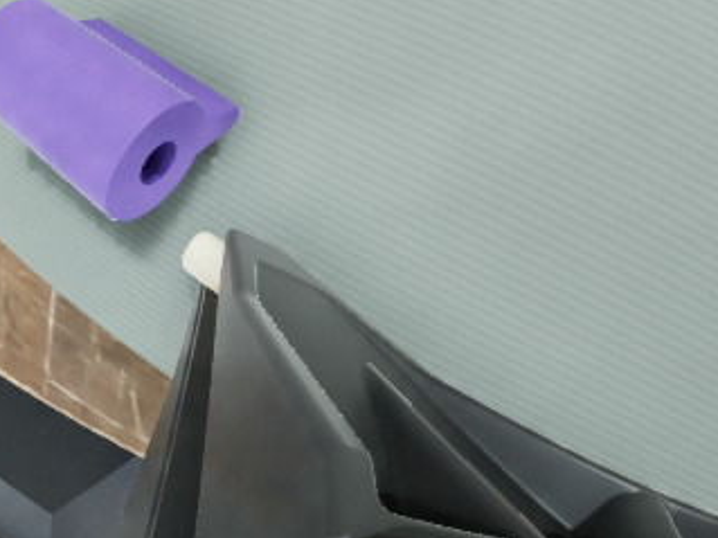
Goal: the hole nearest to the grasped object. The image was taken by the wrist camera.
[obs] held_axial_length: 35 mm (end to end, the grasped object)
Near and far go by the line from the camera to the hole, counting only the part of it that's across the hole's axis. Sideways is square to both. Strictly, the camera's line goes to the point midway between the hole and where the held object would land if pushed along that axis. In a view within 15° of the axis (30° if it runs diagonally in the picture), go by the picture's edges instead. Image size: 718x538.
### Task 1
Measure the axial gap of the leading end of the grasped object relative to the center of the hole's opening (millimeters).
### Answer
13 mm

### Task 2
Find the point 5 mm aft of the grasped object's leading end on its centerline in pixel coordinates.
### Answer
(212, 261)

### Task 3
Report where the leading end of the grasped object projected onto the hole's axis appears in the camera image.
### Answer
(212, 203)

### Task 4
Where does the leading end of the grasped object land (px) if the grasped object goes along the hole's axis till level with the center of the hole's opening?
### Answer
(141, 204)

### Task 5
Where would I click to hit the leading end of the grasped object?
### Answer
(191, 245)

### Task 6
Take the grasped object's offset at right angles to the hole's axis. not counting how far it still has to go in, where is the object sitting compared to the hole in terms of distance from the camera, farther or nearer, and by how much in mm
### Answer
farther, 5 mm

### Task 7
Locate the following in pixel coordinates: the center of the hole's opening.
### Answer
(158, 163)
